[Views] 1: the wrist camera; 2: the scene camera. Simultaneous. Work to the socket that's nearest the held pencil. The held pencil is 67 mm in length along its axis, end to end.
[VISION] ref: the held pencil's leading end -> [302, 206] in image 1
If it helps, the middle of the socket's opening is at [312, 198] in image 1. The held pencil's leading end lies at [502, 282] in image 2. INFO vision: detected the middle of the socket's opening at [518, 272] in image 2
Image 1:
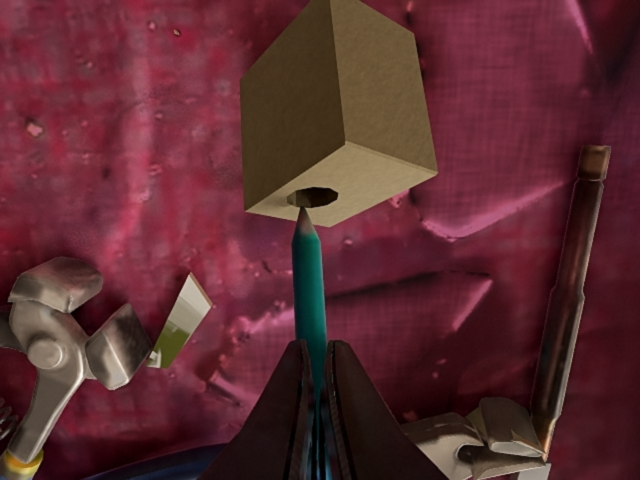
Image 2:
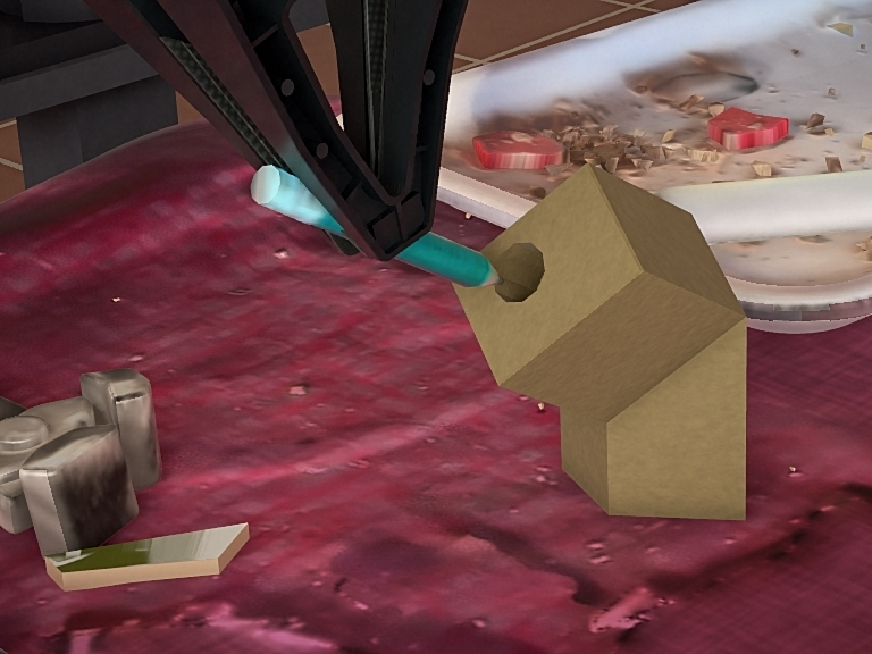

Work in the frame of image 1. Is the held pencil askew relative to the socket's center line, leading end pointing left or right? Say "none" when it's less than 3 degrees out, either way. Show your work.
Leading end at [302, 206]
30 mm back along its center line: [309, 334]
If it were straight, that would be at [312, 334]
The difference has a component of 2.9 px left
At about 4.62 px/mm, that's 2.9 / 4.62 = 0.6 mm
Its back end leans asin(0.6 / 30) = 1° that way, so its leading end points right
Answer: none
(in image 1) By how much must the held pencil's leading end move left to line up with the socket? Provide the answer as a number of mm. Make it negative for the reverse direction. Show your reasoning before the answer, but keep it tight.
Leading end at [302, 206], socket at [312, 198]
Gap along the axis ≈ 0.8 mm
Pushed straight in, it lands at [302, 203]
Its miss has a component of 10.5 px left
Scale that way ≈ 4.27 px/mm
Offset = 10.5 / 4.27 = 2.5 mm
Answer: -2.5
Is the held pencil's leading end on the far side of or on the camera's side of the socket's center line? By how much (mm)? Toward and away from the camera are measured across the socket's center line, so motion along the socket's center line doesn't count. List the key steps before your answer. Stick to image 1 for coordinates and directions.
Image 1: leading end at [302, 206], socket at [312, 198]
Image 2: leading end at [502, 282], socket at [518, 272]
Let g be the gap along the axis, d the offset away from image 1's camera, and s the offset to the right in image 1
s ≈ -2.4 mm
In image 1 it looks 1.8 mm out along the axis: 0.92 g + 0.39 d = 1.8
In image 2 it looks 3.0 mm across the axis (down is positive): 1.0 d - 0.06 s = 3.0
Solving: g = 0.7 mm, d = 2.9 mm
Answer: Far side, 2.9 mm
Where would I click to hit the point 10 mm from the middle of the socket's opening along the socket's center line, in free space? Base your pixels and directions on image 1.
[315, 239]
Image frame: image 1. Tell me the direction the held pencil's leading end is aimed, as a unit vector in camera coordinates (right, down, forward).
[-0.06, -0.95, 0.31]
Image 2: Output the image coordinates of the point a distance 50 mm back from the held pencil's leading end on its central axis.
[330, 211]
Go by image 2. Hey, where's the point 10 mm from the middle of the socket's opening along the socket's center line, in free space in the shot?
[487, 259]
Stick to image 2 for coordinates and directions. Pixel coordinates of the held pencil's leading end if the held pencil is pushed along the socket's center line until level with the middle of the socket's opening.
[504, 283]
